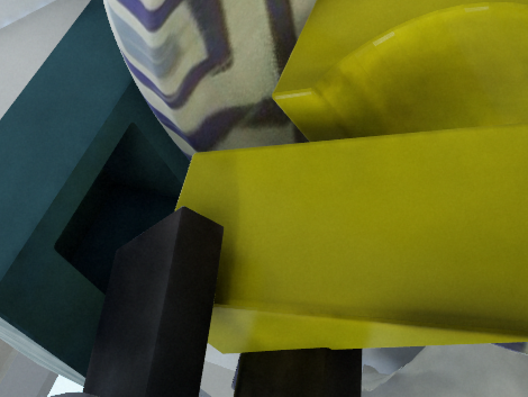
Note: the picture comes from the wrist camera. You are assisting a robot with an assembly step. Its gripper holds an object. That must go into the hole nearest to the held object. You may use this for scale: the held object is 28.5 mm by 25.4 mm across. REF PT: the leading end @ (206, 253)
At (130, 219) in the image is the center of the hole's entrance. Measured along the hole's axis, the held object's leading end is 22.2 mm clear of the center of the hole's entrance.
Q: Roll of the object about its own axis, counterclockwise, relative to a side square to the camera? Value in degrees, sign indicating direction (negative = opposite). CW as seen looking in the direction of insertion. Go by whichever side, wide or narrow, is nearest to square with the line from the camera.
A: -25.6
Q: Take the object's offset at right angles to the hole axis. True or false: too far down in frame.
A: True
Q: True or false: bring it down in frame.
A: False
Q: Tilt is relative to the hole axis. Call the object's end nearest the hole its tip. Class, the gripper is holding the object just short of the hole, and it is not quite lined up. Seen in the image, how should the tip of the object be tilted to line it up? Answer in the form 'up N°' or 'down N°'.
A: up 9.6°
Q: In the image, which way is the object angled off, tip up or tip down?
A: Tip down
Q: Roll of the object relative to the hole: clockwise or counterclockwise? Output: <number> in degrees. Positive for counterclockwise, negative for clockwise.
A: 4.2
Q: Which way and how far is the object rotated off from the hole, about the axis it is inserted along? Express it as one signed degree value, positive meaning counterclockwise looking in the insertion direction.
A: +4.2°
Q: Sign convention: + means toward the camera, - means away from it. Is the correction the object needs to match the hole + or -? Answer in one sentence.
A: The correction is -.
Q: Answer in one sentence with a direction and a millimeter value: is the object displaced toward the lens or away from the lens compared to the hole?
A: It is displaced 2 mm toward the lens.
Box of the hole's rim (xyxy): [52, 120, 191, 316]
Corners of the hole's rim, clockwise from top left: (132, 120), (191, 197), (128, 316), (52, 247)
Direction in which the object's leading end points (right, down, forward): [-0.79, 0.10, 0.60]
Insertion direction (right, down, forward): [-0.76, -0.06, 0.65]
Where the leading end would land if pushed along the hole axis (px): (121, 232)
